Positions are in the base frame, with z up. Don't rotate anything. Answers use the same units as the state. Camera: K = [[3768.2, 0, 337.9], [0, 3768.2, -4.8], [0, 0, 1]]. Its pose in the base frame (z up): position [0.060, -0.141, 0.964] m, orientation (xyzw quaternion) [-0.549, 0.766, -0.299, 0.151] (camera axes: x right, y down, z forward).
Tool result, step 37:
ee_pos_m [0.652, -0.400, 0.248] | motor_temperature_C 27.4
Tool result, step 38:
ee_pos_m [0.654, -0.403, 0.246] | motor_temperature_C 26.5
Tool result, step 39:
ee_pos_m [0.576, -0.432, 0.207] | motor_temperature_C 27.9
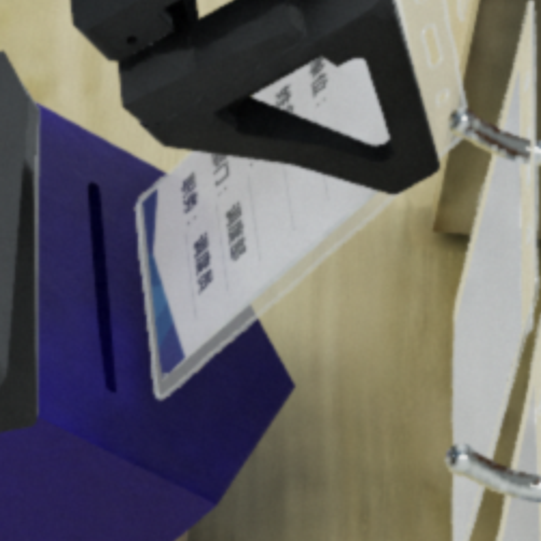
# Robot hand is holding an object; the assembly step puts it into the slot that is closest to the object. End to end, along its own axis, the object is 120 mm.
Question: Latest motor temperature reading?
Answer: 27.9 C

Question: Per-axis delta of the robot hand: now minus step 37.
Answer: [-0.076, -0.032, -0.041]

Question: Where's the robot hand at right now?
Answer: [0.576, -0.432, 0.207]
